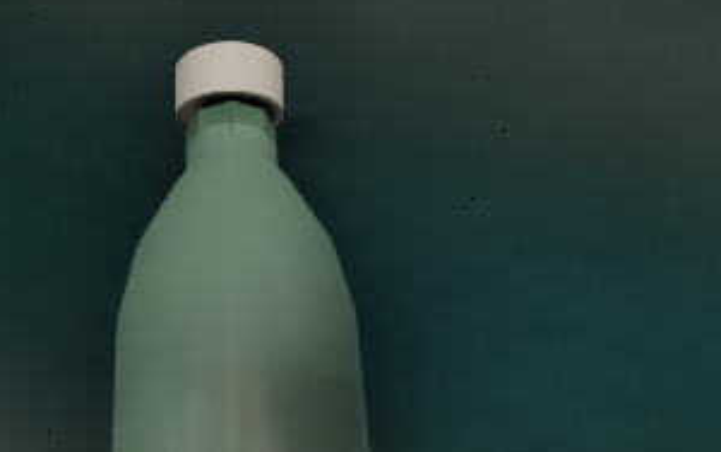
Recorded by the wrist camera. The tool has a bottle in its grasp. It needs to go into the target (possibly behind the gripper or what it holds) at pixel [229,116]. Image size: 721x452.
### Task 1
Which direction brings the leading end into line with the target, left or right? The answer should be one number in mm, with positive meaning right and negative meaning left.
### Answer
0
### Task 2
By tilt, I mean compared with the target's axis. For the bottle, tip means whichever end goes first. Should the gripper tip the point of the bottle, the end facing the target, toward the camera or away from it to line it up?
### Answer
Toward the camera
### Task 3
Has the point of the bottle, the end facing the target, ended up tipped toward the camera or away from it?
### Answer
Away from it
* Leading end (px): [230, 132]
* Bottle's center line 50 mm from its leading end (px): [235, 281]
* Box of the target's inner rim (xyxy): [183, 94, 276, 136]
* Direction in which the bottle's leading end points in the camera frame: [-0.02, -0.89, 0.46]
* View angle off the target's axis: 64°
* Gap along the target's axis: 5 mm
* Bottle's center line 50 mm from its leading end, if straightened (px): [233, 304]
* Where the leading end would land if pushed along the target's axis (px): [230, 117]
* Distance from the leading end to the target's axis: 1 mm
